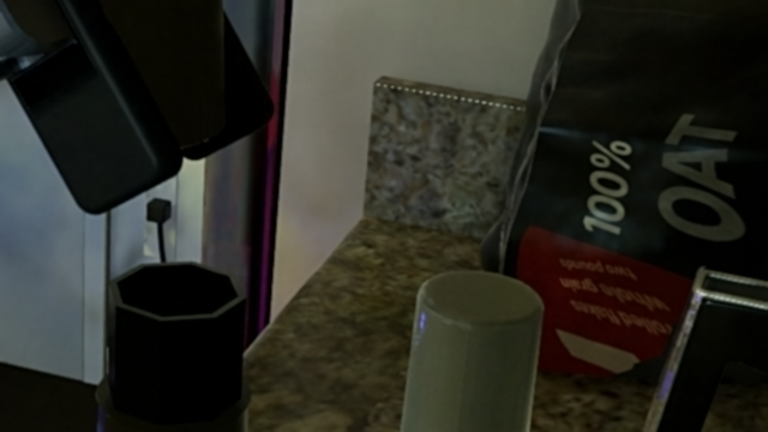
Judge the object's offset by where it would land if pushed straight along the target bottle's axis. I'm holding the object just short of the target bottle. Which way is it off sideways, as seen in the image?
Left.

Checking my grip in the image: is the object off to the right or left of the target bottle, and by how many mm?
Left, 7.9 mm

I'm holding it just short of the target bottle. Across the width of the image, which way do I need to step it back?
To the right.

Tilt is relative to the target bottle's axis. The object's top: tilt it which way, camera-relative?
Toward the camera.

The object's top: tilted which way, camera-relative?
Away from the camera.

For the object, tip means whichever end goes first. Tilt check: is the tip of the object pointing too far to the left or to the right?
right

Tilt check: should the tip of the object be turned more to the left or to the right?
left

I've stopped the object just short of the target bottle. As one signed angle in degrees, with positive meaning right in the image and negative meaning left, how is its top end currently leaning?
-3°

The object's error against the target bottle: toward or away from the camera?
Away

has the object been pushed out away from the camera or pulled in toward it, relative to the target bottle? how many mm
pushed out away from the camera, 3.0 mm

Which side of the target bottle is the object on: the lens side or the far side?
the far side
